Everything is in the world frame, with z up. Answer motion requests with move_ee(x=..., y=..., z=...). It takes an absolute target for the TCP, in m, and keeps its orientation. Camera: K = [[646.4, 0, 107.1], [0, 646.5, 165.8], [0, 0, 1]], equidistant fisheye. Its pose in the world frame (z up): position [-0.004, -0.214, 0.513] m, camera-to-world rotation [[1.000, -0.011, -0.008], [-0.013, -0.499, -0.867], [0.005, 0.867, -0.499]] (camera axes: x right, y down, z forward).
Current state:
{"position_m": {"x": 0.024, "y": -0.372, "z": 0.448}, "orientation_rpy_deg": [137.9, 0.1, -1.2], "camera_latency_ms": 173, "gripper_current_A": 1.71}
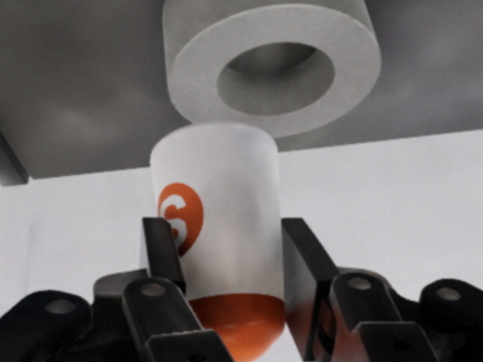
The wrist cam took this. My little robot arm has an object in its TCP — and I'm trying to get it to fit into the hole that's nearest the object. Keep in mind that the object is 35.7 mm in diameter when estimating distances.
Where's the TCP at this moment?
{"x": 0.024, "y": -0.372, "z": 0.448}
